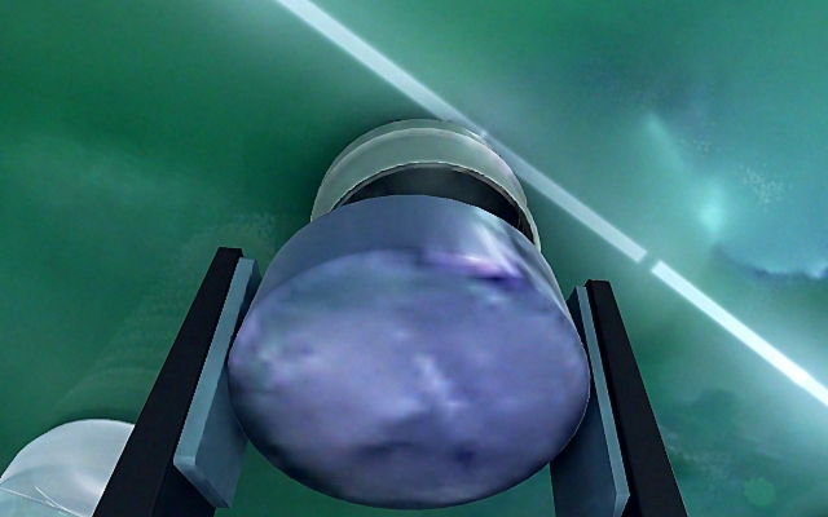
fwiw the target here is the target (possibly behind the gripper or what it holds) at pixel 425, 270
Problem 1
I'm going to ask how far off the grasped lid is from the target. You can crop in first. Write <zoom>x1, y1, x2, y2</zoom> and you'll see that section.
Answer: <zoom>190, 70, 620, 500</zoom>
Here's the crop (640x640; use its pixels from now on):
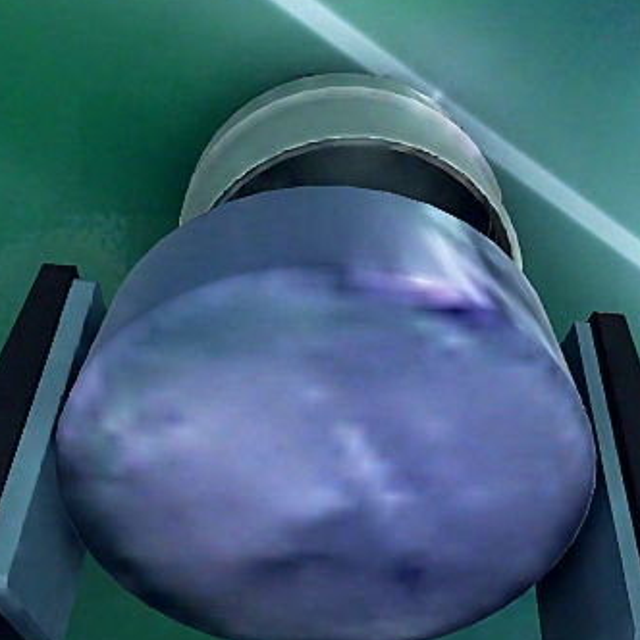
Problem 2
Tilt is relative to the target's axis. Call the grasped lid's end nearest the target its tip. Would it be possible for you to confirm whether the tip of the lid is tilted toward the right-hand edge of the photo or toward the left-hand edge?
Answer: It is tilted toward the right-hand edge.
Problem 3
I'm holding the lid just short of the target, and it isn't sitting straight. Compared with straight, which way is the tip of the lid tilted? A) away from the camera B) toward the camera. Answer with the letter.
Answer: B
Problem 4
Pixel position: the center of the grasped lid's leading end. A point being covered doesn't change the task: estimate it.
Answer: [327, 390]
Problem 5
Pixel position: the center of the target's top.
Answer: [350, 298]
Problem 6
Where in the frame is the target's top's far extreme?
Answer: [364, 434]
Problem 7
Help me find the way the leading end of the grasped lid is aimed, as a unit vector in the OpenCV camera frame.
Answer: [0.01, -0.54, 0.84]
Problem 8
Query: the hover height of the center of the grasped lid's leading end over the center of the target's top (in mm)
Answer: 25.4
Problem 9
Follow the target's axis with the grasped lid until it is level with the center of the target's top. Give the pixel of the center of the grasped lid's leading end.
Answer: [320, 300]
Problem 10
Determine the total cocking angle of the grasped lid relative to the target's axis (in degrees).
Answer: 5.8
